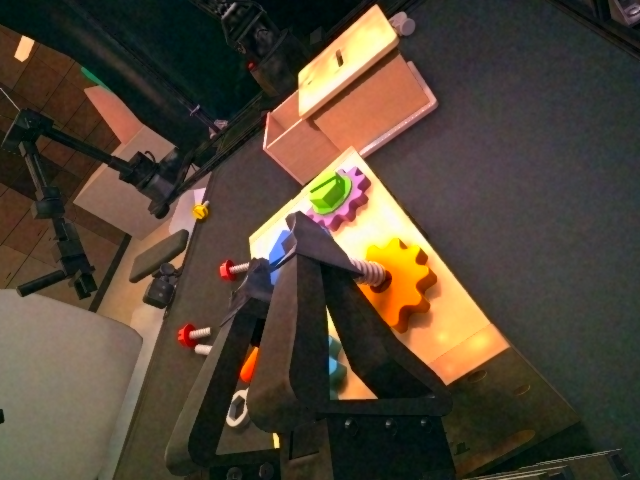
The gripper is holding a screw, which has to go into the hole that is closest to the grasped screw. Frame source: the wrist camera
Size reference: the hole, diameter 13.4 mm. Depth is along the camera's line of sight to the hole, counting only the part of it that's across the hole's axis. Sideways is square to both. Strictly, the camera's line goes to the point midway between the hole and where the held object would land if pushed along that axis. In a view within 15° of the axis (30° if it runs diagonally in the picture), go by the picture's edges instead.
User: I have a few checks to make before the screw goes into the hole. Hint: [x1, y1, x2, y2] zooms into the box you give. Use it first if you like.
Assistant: [330, 230, 430, 330]
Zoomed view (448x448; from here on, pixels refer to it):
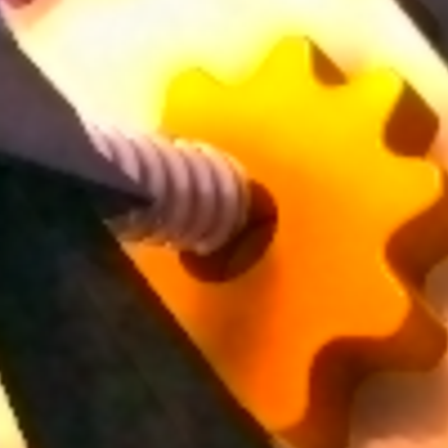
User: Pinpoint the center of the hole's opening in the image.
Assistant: [226, 230]
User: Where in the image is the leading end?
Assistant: [216, 196]
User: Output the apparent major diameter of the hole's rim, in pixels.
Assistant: 116 px
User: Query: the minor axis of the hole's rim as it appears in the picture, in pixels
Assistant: 86 px
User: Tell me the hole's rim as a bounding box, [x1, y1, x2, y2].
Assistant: [177, 178, 276, 283]
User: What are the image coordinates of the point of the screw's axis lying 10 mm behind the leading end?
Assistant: [158, 186]
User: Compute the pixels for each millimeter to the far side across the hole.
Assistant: 6.4
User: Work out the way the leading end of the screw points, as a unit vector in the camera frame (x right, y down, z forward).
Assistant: [0.75, 0.17, 0.64]
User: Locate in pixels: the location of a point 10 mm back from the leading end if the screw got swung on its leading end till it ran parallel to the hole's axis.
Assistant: [168, 154]
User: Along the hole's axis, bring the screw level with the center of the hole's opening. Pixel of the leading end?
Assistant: [234, 211]
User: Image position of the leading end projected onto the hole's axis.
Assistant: [207, 214]
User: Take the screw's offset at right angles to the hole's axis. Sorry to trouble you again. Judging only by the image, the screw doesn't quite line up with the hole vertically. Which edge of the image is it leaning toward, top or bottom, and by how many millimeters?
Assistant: Top, 2.3 mm
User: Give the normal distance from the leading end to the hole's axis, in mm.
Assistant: 2.4 mm
